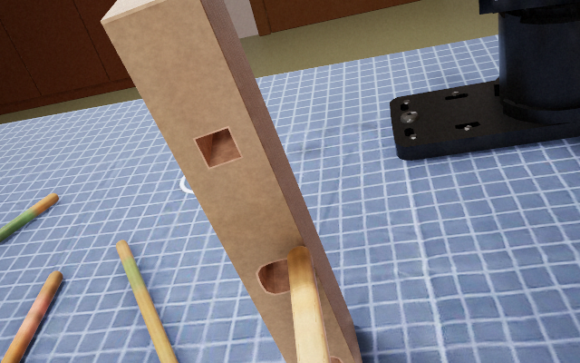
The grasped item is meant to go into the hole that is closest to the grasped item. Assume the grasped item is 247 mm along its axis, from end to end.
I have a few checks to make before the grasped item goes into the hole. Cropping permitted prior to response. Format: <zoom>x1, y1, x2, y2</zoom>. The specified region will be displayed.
<zoom>210, 150, 410, 350</zoom>
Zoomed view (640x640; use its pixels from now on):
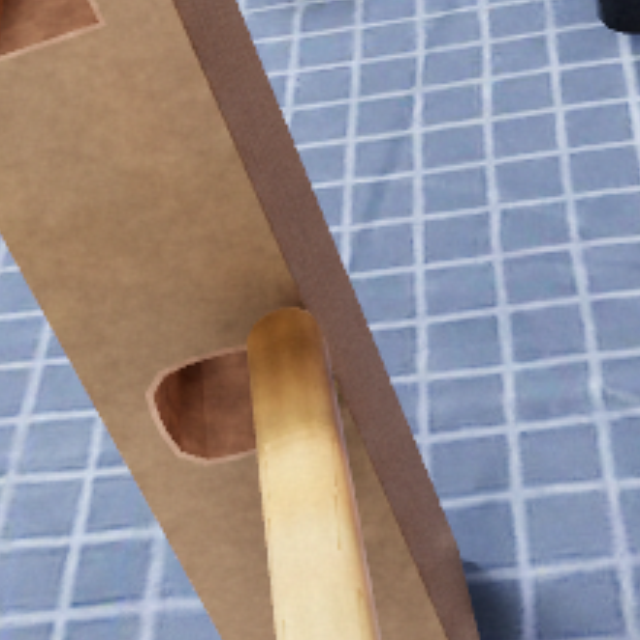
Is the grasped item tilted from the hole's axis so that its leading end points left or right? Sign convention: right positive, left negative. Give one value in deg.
0
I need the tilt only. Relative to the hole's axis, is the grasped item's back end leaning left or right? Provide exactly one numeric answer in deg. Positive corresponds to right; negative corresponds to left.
0
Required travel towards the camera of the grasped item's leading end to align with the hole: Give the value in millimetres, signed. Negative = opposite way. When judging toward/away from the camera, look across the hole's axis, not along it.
-10
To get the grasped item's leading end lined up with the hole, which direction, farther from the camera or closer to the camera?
Farther
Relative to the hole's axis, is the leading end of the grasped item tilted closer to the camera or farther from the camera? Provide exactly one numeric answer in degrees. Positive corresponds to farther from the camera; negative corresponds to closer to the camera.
9
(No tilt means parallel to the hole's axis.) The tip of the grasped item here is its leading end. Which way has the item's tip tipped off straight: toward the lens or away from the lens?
Away from the lens, by 9°.
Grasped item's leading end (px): (285, 331)
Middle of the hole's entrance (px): (226, 406)
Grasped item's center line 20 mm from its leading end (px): (303, 460)
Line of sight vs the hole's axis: 43°
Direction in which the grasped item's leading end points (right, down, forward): [-0.06, -0.40, 0.91]
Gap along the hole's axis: 2 mm
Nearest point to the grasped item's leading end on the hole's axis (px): (227, 420)
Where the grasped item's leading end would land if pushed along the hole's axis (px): (283, 318)
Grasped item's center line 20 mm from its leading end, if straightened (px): (307, 490)
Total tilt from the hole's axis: 9°
